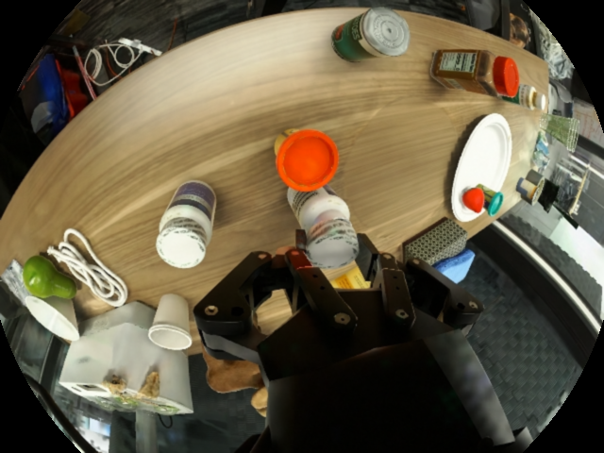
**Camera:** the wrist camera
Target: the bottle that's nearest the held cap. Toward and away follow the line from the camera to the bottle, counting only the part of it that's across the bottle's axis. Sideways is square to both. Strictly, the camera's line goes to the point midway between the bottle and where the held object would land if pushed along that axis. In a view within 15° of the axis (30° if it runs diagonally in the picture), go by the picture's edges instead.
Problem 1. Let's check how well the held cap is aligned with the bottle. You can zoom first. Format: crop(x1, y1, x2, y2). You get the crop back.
crop(280, 190, 380, 290)
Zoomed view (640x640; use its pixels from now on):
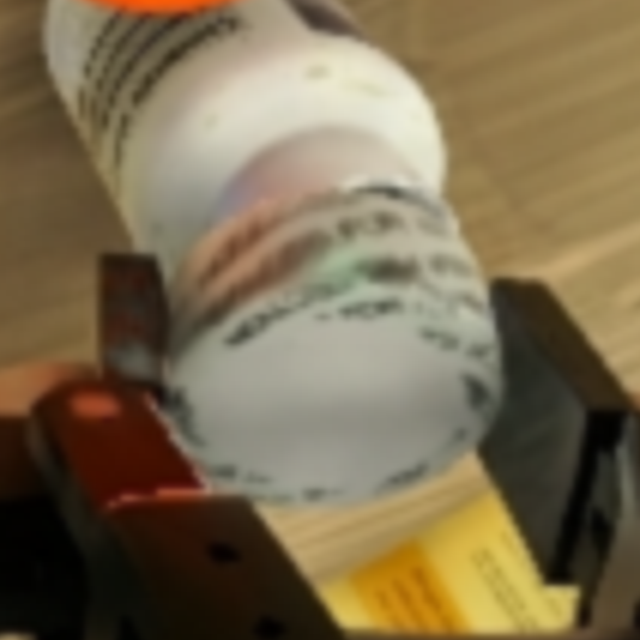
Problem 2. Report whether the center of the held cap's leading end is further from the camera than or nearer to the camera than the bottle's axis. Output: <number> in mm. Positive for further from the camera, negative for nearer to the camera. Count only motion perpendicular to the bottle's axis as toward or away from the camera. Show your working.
Leading end at (323, 304), bottle at (352, 282)
Gap along the axis ≈ 7.0 mm
Pushed straight on, it lands at (302, 271)
Its miss has a component of 36.4 px nearer to the camera
Scale that way ≈ 5.85 px/mm
Offset = 36.4 / 5.85 = 6.2 mm
Answer: -6.2
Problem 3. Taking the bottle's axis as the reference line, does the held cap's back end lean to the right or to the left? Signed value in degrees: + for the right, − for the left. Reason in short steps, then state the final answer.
Leading end at (323, 304)
10 mm back along its center line: (331, 365)
If it were straight, that would be at (354, 354)
The difference has a component of 25.6 px to the left
At about 8.64 px/mm, that's 25.6 / 8.64 = 3.0 mm
Its back end leans asin(3.0 / 10) = 17° that way, so its leading end points to the right
Answer: -17
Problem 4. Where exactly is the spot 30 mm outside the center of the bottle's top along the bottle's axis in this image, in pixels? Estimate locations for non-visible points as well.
(454, 433)
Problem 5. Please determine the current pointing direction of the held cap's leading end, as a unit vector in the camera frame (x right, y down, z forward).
[0.00, -0.67, 0.74]
